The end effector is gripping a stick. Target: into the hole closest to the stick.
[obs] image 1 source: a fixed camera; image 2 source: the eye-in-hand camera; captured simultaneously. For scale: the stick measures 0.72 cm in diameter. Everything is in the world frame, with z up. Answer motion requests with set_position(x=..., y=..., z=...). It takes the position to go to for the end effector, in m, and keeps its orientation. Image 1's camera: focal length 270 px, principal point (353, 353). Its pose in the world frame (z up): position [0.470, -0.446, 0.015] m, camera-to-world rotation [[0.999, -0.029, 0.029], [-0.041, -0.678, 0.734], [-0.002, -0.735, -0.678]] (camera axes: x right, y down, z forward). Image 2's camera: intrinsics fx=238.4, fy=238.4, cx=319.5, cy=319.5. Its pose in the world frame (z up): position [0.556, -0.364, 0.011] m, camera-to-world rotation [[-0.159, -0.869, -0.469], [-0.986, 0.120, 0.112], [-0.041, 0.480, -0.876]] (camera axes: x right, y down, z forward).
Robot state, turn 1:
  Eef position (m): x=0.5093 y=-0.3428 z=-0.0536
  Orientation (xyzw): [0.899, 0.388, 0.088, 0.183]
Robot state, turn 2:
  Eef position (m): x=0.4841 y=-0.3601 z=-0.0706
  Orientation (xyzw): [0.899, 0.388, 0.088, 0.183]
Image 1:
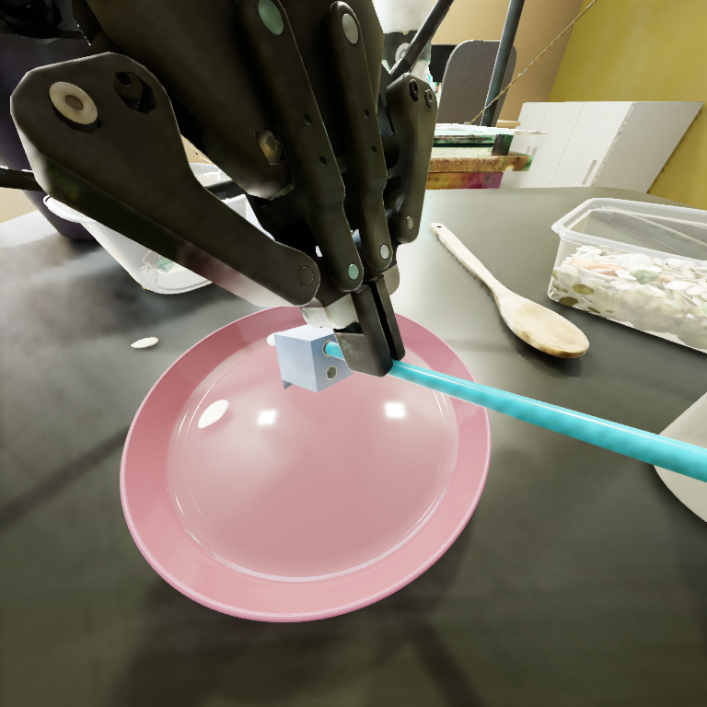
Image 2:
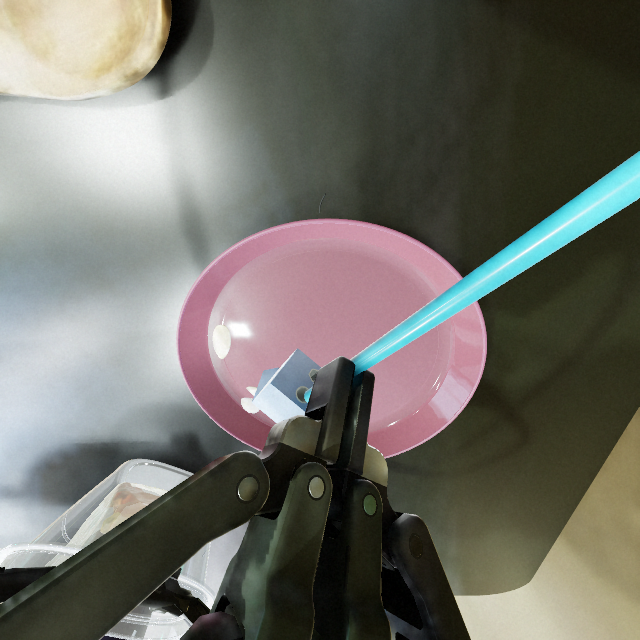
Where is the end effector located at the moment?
x=0.4841 y=-0.3601 z=-0.0706
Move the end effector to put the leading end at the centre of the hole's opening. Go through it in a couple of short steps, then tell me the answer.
Now at x=0.4841 y=-0.3601 z=-0.0706
Move by x=-0.0007 y=0.0035 z=-0.0032
x: 0.4841 - 0.0007 = 0.4834
y: -0.3601 + 0.0035 = -0.3566
z: -0.0706 - 0.0032 = -0.0738
Answer: set_position(x=0.4834, y=-0.3566, z=-0.0738)
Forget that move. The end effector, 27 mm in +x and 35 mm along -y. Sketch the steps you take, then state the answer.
Now at x=0.4841 y=-0.3601 z=-0.0706
Move by x=0.0270 y=-0.0350 z=0.0000
x: 0.4841 + 0.0270 = 0.5111
y: -0.3601 - 0.0350 = -0.3951
z: -0.0706 + 0.0000 = -0.0706
Answer: set_position(x=0.5111, y=-0.3951, z=-0.0706)
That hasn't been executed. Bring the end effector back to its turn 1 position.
set_position(x=0.5093, y=-0.3428, z=-0.0536)
